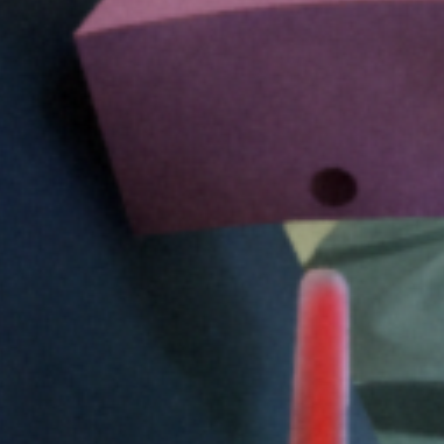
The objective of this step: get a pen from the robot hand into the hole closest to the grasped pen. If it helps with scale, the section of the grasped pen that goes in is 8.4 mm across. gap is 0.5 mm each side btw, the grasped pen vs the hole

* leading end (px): [324, 277]
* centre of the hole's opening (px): [333, 187]
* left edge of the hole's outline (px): [309, 185]
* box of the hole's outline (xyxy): [309, 168, 358, 206]
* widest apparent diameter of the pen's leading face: 46 px
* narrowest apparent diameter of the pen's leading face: 27 px
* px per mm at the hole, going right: 5.2
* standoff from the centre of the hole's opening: 32.5 mm
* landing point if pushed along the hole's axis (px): [332, 179]
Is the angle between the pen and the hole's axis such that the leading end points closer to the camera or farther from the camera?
closer
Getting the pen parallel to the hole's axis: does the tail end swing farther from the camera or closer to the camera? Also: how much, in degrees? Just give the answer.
14.1° closer
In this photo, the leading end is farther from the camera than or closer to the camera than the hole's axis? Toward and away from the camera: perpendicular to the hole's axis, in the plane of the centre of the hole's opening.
closer
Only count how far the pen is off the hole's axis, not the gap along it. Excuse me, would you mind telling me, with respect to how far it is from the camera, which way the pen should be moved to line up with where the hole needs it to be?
Farther from the camera
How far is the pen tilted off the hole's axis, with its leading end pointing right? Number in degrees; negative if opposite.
-2.1
